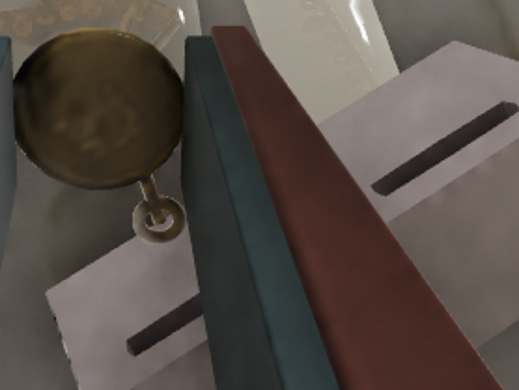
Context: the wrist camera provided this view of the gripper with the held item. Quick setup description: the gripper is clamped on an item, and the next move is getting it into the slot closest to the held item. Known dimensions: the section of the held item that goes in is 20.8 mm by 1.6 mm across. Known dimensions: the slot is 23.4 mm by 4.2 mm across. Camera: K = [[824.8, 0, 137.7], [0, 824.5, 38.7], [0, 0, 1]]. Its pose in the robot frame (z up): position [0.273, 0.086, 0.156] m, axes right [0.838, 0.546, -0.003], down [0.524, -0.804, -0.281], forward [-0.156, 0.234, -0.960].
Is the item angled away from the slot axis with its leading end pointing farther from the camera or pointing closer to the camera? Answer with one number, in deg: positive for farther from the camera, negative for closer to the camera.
4
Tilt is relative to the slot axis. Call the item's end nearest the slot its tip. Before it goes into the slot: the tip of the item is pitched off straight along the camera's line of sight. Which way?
Away from the lens
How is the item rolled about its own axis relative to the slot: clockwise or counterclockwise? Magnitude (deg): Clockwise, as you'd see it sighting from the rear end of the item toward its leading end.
17° clockwise
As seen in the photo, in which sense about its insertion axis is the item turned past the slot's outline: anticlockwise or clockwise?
clockwise
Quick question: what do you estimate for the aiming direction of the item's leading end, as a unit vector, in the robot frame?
[0.72, -0.34, -0.60]
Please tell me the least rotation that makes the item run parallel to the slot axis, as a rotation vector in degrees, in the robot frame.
[-2, -4, 0]
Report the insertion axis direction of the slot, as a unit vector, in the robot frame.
[0.75, -0.37, -0.54]
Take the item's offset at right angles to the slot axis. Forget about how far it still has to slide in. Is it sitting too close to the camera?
No
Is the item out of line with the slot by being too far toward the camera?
No
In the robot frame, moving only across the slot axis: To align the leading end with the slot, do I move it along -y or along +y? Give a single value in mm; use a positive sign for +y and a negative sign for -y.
-0.6
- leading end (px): [170, 240]
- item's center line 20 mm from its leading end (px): [101, 117]
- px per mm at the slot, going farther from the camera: 4.8
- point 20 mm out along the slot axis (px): [137, 176]
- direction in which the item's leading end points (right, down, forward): [0.42, 0.82, 0.38]
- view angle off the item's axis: 54°
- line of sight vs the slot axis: 54°
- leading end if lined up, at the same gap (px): [178, 250]
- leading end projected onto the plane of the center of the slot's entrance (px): [197, 289]
